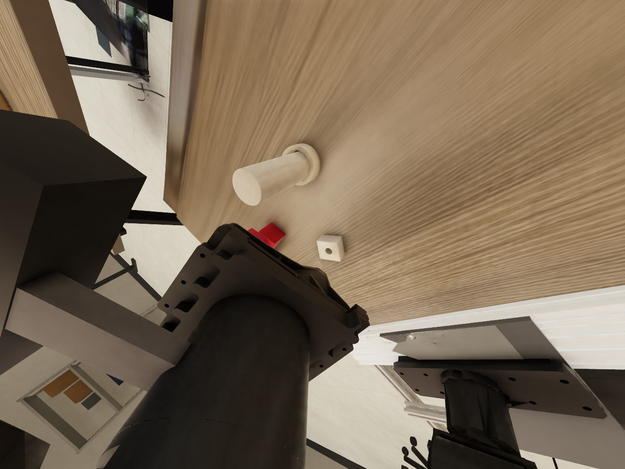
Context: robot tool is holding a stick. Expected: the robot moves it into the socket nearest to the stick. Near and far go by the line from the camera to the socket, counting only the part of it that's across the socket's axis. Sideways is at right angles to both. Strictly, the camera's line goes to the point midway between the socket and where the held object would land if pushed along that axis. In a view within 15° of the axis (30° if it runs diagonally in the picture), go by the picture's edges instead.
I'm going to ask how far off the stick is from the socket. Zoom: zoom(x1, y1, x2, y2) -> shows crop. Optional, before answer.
zoom(280, 200, 380, 300)
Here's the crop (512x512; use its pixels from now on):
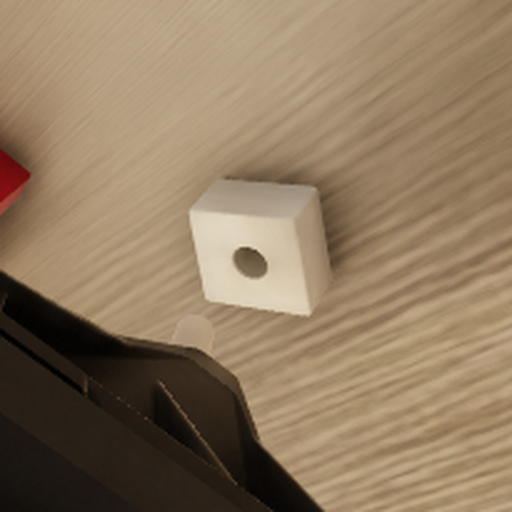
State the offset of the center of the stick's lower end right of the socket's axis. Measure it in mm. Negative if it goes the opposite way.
-0.8
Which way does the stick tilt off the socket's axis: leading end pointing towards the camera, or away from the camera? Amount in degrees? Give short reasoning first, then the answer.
If it were straight, the stick would be seen about 49° from end-on
It's seen about 25° from end-on
Its rear end leans 49 - 25 = 24° towards the camera, so its leading end points away from the camera
So: Away, 24°
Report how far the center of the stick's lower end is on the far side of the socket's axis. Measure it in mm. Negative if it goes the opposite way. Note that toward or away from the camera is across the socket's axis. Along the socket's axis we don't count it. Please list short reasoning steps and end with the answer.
Leading end at [195, 331], socket at [249, 263]
Gap along the axis ≈ 26.3 mm
Pushed straight in, it lands at [241, 268]
Its miss has a component of 8.6 px away from the camera
Scale that way ≈ 2.86 px/mm
Offset = 8.6 / 2.86 = 3.0 mm
So: 3.0
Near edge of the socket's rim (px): [257, 252]
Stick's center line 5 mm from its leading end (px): [192, 340]
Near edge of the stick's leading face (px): [205, 316]
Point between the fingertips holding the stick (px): [196, 382]
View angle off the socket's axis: 43°
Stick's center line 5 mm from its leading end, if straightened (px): [185, 345]
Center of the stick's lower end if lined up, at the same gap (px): [203, 326]
